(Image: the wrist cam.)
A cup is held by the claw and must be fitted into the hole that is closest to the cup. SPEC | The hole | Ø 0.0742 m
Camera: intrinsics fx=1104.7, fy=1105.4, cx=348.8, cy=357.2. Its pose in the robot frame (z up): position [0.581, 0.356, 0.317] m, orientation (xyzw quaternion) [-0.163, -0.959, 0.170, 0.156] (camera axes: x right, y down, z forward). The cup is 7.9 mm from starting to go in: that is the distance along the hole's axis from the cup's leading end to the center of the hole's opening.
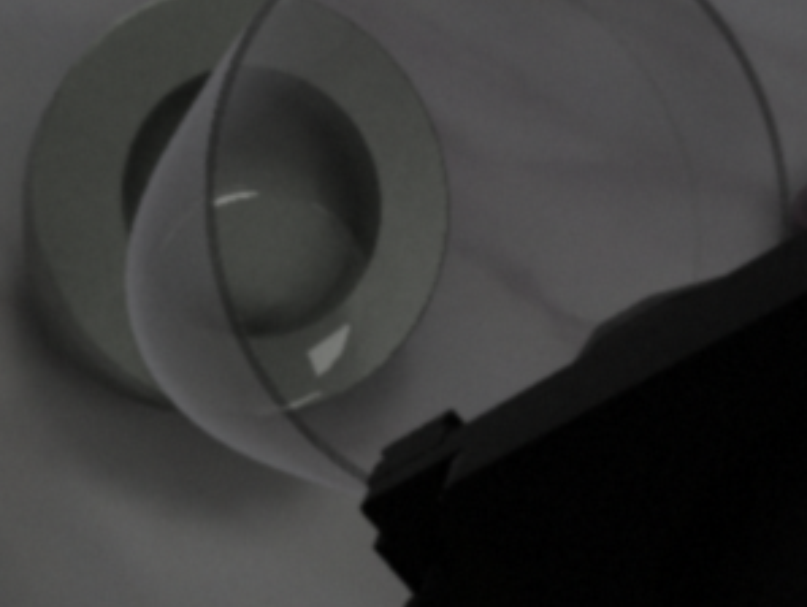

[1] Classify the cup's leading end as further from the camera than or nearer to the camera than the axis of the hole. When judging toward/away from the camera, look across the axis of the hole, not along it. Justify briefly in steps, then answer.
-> Leading end at (259, 299), hole at (257, 202)
Gap along the axis ≈ 7.9 mm
Pushed straight in, it lands at (250, 299)
Its miss has a component of 25.4 px nearer to the camera
Scale that way ≈ 3.48 px/mm
Offset = 25.4 / 3.48 = 7.3 mm
Answer: nearer
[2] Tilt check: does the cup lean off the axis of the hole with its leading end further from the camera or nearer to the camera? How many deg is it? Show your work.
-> Leading end at (259, 299)
50 mm back along its center line: (309, 281)
If it were straight, that would be at (325, 295)
The difference has a component of 13.5 px nearer to the camera
At about 4.17 px/mm, that's 13.5 / 4.17 = 3.2 mm
Its tail end leans asin(3.2 / 50) = 4° that way, so its leading end points further from the camera
Answer: further, 4 deg
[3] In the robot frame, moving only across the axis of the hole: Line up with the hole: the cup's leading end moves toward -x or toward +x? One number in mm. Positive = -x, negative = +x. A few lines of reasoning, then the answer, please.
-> Move toward the bottom of the picture ≈ -25.6 mm, along [0.05, 0.91, -0.42]
Move further from the camera ≈ 7.3 mm, along [-1.00, 0.04, -0.02]
x: -25.6 × 0.05 + 7.3 × -1.0 = -8.6 mm
Answer: 8.6
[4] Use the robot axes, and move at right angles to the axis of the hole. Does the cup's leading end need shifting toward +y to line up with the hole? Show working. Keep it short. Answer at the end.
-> Move toward the bottom of the picture ≈ -25.6 mm, along [0.05, 0.91, -0.42]
Move further from the camera ≈ 7.3 mm, along [-1.00, 0.04, -0.02]
y: -25.6 × 0.91 + 7.3 × 0.04 = -23.0 mm
Answer: no
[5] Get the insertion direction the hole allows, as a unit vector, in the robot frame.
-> [0.00, -0.42, -0.91]
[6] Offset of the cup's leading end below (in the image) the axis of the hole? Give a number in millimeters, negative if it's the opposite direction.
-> 25.6
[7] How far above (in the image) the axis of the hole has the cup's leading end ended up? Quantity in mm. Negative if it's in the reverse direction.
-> -25.6
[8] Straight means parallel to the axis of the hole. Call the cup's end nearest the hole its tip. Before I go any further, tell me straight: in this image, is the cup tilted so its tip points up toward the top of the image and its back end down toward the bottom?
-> No
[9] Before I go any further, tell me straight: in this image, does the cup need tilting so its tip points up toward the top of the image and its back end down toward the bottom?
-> Yes
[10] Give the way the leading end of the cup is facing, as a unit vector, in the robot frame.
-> [-0.06, -0.35, -0.94]
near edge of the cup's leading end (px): (144, 323)
